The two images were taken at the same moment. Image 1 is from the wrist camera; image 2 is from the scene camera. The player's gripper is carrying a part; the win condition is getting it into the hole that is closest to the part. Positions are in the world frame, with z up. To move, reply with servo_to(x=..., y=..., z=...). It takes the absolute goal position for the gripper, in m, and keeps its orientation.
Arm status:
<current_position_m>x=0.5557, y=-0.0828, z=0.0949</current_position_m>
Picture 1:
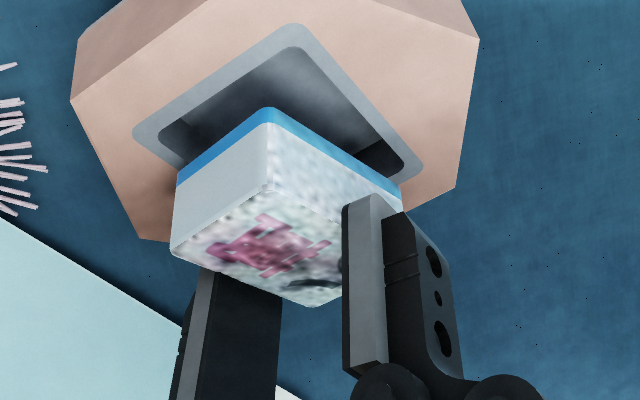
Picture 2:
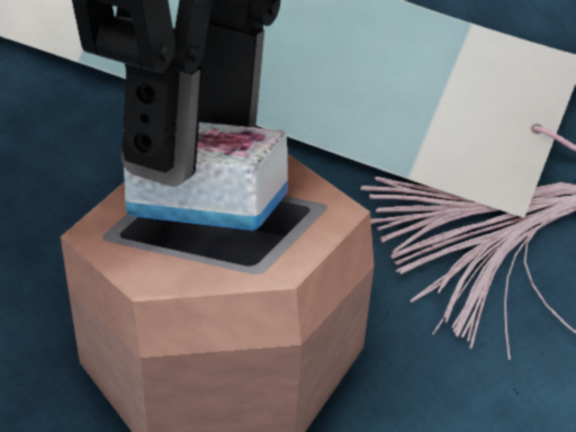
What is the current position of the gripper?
x=0.5557, y=-0.0828, z=0.0949

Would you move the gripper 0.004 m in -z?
servo_to(x=0.5557, y=-0.0828, z=0.0909)
